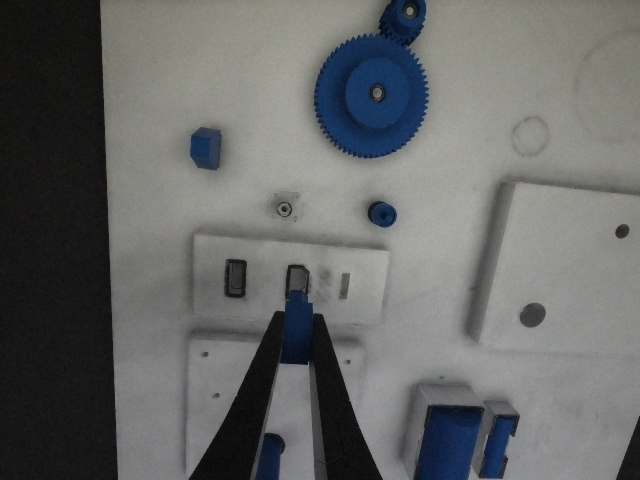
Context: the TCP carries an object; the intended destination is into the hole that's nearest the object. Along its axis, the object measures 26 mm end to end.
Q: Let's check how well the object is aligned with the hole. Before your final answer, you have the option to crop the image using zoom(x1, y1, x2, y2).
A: zoom(240, 220, 380, 360)
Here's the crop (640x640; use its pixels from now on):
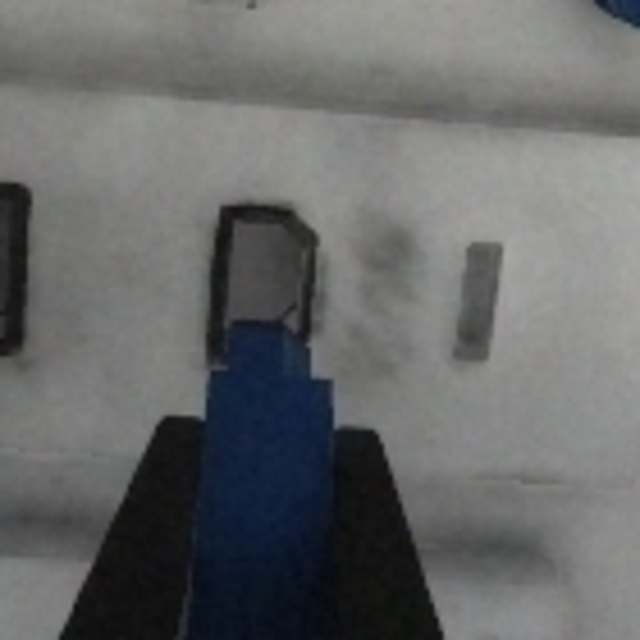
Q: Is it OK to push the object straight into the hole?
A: Not yet. Swing the object's back end 15 degrees to the near side, pivoting on its leading end. Move the object 2.8 mm to the far side. Then guide it straight in.
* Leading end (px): (265, 387)
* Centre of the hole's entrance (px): (264, 289)
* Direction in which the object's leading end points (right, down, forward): [-0.03, -0.47, 0.88]
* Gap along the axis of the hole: 37.0 mm
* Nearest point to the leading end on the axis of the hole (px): (265, 411)
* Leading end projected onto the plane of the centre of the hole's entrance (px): (265, 269)
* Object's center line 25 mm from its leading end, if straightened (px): (265, 504)
